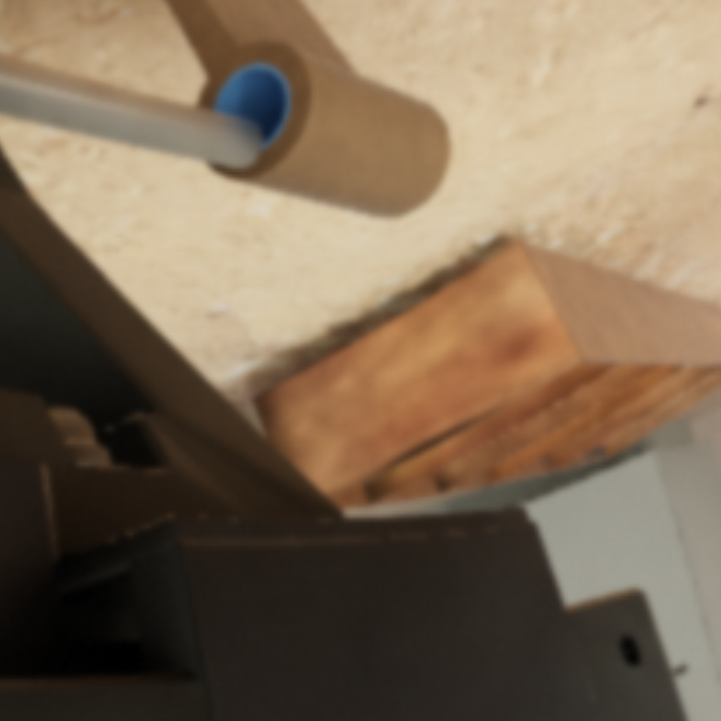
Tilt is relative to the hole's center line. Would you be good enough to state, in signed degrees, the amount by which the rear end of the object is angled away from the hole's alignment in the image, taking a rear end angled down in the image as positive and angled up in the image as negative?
+3.2°

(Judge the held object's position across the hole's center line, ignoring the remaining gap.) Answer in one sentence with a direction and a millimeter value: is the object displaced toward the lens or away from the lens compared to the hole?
It is displaced 2.4 mm toward the lens.

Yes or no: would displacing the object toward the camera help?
No

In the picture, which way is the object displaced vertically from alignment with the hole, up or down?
Down
